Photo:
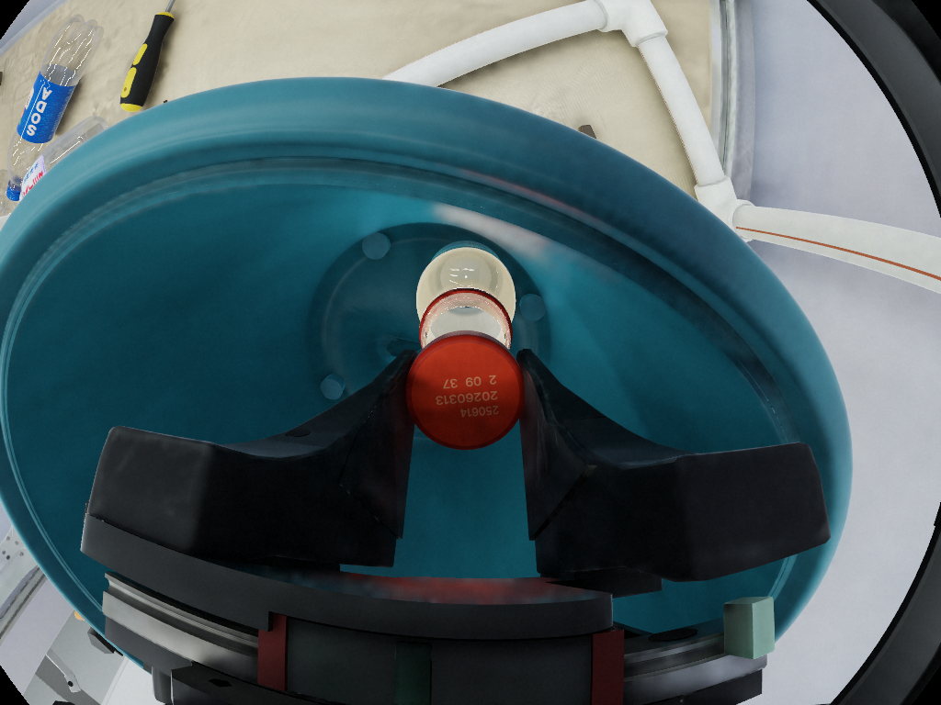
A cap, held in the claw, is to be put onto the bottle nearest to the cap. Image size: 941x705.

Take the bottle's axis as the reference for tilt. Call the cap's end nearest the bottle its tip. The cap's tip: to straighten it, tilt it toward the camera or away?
Toward, by 12.1°.
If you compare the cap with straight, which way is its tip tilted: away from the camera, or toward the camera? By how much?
Away from the camera, 12.1 degrees
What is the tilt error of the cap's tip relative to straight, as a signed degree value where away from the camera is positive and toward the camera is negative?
+12.1°
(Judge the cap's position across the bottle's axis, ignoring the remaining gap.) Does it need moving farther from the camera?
No.
